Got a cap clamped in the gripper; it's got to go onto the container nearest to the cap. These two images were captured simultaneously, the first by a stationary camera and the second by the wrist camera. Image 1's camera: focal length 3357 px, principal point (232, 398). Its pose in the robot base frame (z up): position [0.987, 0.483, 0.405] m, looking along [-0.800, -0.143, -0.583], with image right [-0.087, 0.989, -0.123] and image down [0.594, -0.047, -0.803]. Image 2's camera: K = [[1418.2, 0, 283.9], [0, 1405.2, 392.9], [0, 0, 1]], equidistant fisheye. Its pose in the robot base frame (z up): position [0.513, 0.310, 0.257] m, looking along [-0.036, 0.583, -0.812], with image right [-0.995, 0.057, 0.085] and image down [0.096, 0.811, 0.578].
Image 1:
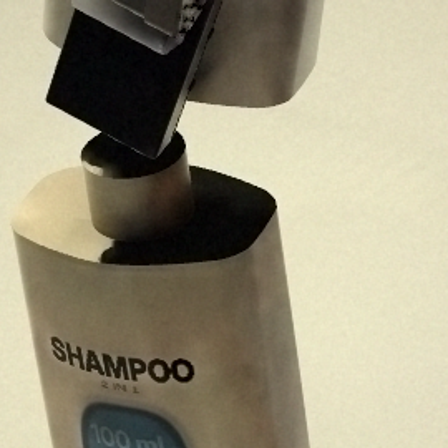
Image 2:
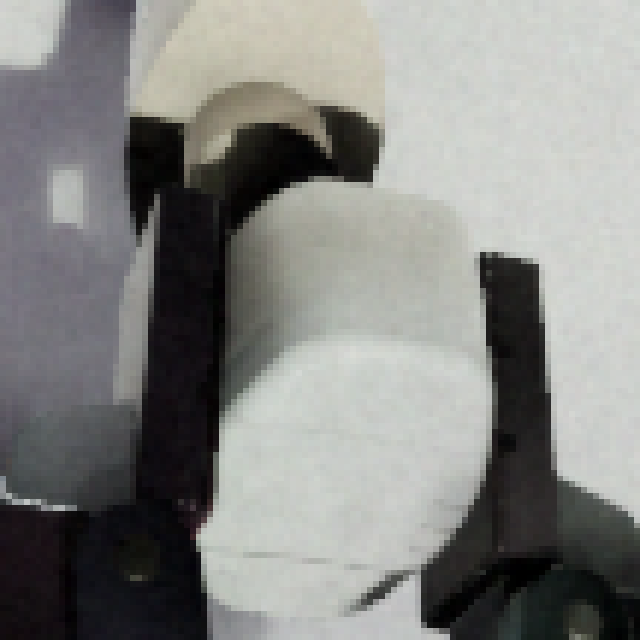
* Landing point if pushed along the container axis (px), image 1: (192, 131)
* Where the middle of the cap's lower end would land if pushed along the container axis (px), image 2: (307, 260)
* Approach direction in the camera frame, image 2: [-0.09, -0.58, 0.81]
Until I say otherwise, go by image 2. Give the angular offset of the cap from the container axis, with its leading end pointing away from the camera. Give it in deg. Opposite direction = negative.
-12
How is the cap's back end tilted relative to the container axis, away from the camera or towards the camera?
Away
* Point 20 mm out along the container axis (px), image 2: (276, 277)
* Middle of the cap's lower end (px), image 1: (179, 41)
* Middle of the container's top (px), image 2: (262, 191)
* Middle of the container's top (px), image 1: (132, 150)
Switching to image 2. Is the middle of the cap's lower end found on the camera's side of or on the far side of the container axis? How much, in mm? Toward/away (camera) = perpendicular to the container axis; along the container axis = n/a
Far side, 10.3 mm
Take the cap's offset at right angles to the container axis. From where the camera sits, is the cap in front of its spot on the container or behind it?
behind
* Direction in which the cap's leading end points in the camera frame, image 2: [-0.02, -0.75, 0.66]
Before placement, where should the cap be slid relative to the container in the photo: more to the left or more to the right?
It should be slid more to the left.
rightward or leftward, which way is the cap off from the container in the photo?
rightward
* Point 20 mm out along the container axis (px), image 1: (115, 48)
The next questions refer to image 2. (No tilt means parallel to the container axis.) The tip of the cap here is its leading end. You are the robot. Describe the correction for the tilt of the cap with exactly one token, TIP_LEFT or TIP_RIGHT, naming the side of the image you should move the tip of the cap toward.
TIP_LEFT
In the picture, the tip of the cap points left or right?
right
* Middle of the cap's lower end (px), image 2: (323, 338)
